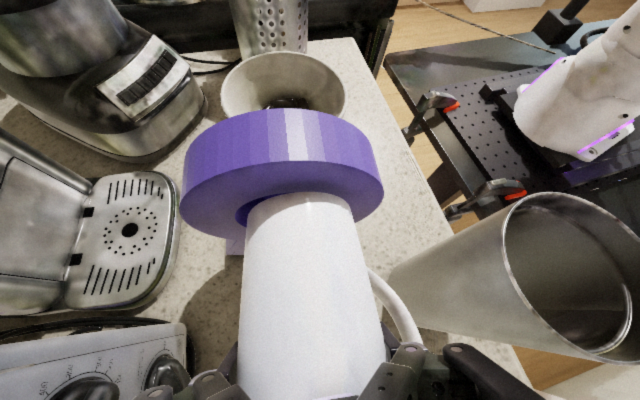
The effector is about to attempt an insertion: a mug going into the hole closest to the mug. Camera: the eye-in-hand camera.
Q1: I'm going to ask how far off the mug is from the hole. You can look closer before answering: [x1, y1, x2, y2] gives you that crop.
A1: [160, 10, 550, 400]
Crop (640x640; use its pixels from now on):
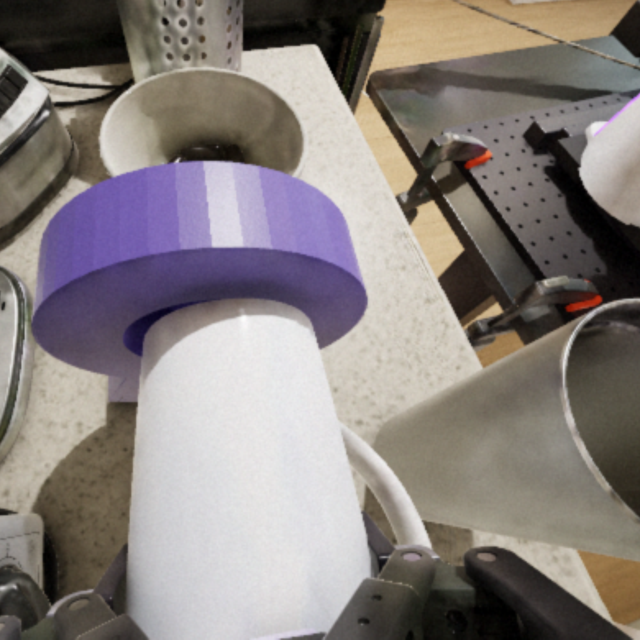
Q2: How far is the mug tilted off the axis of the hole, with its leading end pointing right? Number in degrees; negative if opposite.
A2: +1.0
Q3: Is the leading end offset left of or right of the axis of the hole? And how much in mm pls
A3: right, 8 mm
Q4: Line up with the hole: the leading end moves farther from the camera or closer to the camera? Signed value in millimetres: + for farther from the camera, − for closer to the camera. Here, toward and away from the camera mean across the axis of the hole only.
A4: +16
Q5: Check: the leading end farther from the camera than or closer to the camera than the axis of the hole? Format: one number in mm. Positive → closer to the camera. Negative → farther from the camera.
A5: +16
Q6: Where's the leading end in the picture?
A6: x=229, y=331
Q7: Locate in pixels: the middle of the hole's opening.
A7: x=211, y=337
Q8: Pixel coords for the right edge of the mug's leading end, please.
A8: x=306, y=324
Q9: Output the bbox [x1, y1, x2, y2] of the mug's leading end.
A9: [147, 295, 306, 357]
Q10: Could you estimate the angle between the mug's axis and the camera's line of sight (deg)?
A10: 68.3 deg
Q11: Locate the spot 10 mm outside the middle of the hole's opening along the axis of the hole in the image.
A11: x=213, y=357
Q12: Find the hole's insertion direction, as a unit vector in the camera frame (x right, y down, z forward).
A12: [-0.14, -0.90, 0.41]
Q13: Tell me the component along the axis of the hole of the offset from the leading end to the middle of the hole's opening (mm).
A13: 5 mm
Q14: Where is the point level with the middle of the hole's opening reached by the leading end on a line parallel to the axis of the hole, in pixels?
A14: x=228, y=322
